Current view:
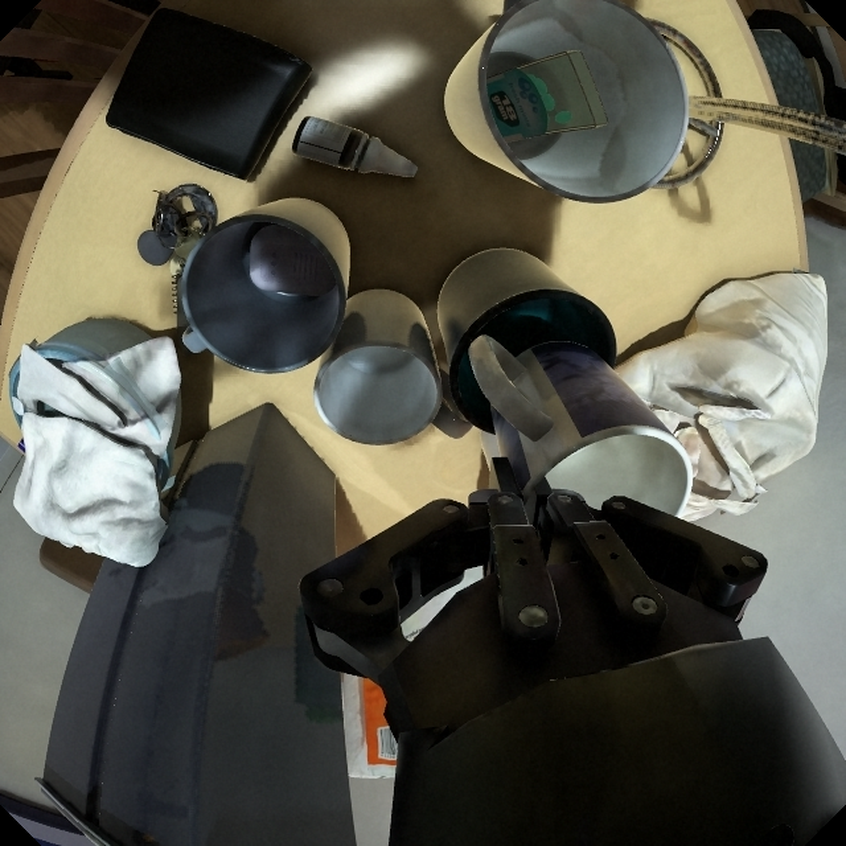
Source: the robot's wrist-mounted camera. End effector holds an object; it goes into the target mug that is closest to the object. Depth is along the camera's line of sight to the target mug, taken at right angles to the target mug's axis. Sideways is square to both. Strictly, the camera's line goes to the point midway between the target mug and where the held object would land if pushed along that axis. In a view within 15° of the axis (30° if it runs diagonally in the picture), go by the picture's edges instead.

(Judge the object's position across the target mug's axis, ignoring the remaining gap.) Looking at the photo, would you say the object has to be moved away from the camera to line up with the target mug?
No
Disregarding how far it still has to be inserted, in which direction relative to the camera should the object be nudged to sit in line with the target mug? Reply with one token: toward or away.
toward
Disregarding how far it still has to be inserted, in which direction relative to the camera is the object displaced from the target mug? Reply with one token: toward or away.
away
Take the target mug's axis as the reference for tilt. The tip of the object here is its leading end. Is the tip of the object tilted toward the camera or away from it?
away
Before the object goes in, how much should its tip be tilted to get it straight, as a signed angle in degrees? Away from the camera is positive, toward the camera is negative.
-13°
